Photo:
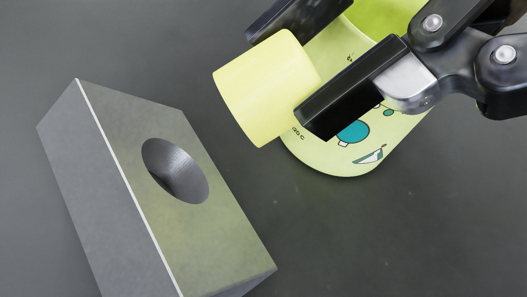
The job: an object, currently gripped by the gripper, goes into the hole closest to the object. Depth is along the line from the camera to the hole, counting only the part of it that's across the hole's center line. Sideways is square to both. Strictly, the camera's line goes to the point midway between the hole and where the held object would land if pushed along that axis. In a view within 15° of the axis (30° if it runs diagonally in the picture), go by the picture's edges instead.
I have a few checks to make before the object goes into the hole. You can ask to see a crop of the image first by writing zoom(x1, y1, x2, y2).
zoom(70, 0, 340, 270)
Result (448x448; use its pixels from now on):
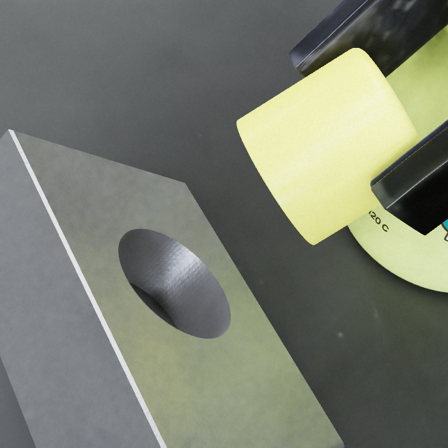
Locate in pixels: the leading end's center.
(276, 183)
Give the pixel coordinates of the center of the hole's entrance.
(177, 281)
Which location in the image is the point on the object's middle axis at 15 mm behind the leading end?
(336, 146)
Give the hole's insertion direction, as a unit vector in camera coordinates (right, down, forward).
[-0.71, 0.64, 0.30]
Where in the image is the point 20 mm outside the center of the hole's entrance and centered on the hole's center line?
(235, 225)
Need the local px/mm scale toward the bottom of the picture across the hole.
4.3
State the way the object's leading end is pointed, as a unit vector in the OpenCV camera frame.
[-0.85, 0.51, 0.11]
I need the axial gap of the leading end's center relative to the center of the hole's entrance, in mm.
34.3
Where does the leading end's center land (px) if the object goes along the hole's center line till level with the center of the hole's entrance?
(174, 283)
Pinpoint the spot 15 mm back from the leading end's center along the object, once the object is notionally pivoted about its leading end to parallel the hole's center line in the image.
(326, 134)
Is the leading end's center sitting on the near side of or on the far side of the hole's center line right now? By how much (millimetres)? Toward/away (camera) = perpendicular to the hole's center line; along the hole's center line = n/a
1.7 mm to the near side
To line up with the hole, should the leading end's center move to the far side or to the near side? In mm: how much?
1.7 mm to the far side
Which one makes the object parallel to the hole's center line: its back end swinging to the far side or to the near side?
near side
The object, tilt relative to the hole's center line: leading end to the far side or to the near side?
near side
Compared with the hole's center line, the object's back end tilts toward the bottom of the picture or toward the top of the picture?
down
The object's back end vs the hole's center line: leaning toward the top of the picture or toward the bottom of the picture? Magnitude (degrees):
12° down
